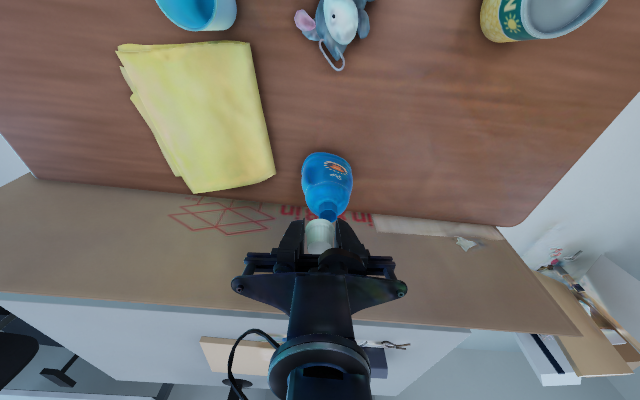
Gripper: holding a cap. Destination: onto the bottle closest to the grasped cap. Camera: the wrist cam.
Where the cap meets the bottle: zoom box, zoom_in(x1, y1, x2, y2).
zoom_in(280, 170, 380, 270)
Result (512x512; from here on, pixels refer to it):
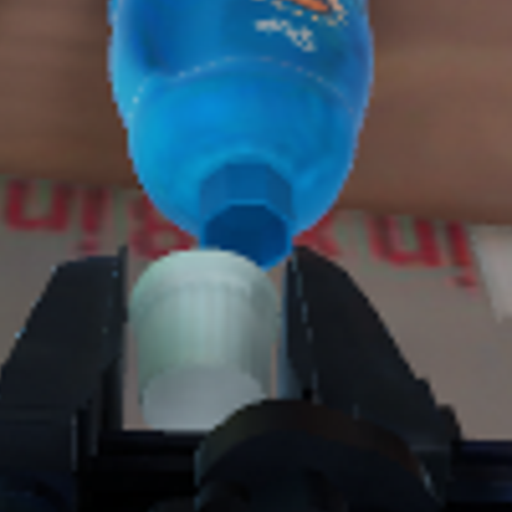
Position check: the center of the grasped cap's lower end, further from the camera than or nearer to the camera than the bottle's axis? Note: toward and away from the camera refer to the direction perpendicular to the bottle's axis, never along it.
nearer
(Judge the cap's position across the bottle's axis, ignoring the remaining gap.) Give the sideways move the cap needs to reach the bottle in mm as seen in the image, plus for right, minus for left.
+7.8 mm
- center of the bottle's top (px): [246, 236]
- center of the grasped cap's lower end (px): [204, 301]
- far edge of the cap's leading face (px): [205, 353]
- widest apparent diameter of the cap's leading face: 147 px
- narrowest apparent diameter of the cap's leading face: 107 px
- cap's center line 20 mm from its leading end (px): [203, 388]
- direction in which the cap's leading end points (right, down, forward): [0.01, -0.58, 0.81]
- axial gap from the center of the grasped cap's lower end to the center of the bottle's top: 28.1 mm
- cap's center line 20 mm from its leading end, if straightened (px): [201, 388]
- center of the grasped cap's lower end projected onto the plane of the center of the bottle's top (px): [207, 203]
